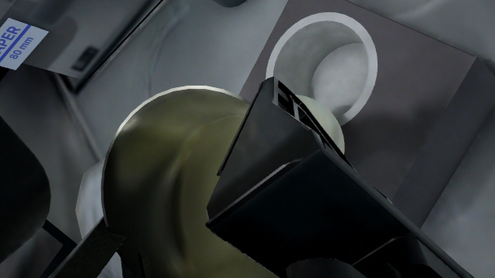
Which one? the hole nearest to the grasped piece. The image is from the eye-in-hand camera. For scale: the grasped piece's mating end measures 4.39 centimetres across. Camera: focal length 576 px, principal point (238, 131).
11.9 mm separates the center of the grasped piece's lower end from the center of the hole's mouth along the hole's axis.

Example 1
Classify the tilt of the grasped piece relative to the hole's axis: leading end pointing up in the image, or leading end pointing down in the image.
up
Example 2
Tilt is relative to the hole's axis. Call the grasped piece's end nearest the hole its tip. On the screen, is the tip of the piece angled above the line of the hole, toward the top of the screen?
Yes
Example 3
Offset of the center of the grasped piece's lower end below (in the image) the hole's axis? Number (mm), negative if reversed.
+34.2
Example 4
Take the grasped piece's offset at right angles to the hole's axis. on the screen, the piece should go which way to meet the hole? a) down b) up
b
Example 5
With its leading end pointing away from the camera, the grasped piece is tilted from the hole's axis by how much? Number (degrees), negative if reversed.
+19
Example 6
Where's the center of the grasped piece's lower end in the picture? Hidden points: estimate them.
(293, 145)
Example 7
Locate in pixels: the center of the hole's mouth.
(318, 72)
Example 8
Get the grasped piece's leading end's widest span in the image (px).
102
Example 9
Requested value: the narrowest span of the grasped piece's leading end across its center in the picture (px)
97
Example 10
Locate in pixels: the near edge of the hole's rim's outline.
(364, 87)
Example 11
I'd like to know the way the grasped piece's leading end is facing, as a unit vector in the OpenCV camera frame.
[0.34, -0.13, 0.93]
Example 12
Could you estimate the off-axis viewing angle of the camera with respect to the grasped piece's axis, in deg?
17
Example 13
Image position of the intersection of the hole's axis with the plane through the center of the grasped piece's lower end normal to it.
(306, 65)
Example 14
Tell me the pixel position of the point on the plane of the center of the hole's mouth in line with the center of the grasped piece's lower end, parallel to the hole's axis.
(306, 148)
